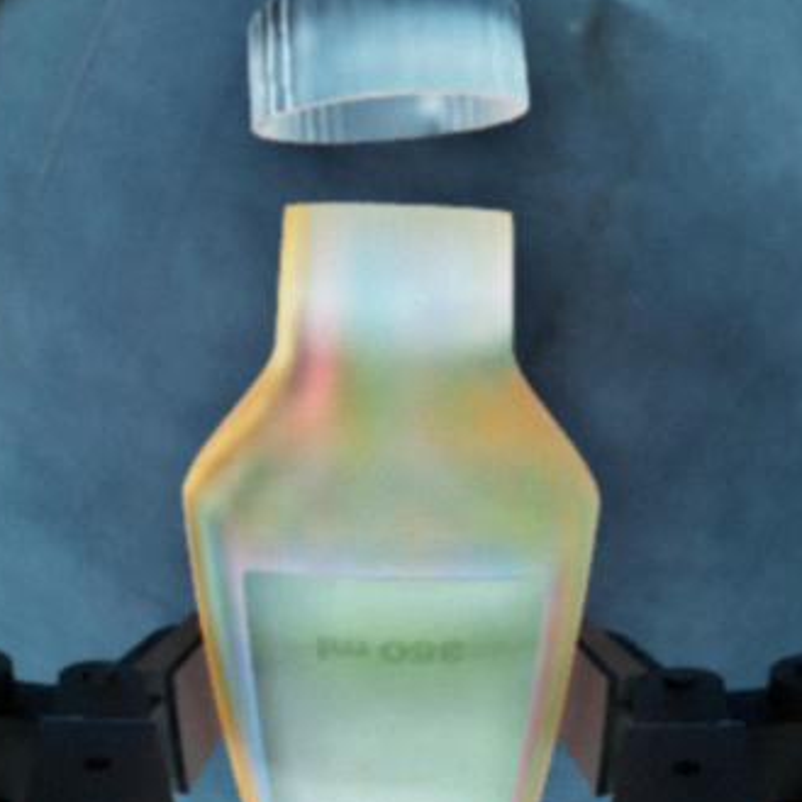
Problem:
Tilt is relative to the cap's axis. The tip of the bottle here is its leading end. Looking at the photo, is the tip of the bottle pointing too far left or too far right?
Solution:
It's pointing too far right.
